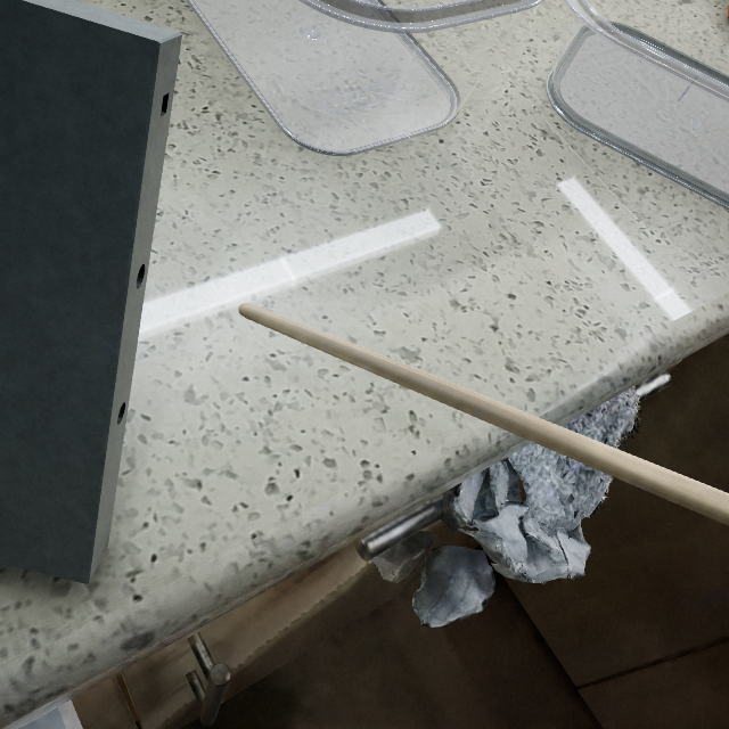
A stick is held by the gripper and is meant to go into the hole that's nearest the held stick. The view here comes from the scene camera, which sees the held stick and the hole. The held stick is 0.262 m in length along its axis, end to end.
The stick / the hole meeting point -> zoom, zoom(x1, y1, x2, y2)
zoom(100, 120, 370, 390)
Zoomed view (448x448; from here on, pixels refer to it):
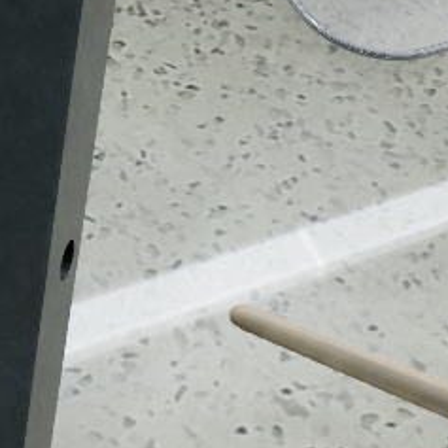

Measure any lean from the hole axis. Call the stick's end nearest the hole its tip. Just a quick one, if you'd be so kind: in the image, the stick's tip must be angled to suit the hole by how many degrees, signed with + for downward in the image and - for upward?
+7°

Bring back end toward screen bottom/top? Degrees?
Toward screen top, 7°

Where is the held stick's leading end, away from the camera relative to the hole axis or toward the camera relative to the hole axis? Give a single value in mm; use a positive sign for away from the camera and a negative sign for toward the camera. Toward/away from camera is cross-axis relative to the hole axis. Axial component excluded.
1.3

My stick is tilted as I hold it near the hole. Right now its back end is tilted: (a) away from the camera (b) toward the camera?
b

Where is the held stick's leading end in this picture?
(230, 311)

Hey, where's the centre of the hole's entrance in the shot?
(67, 260)

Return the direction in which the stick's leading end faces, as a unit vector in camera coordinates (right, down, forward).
[-0.92, -0.38, 0.00]

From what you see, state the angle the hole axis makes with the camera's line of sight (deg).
77

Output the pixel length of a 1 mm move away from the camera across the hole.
1.6

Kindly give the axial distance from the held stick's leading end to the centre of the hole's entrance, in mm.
23.6

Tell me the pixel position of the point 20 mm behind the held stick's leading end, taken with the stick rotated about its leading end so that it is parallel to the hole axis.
(365, 348)

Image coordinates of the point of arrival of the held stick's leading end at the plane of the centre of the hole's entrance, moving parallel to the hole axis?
(67, 266)
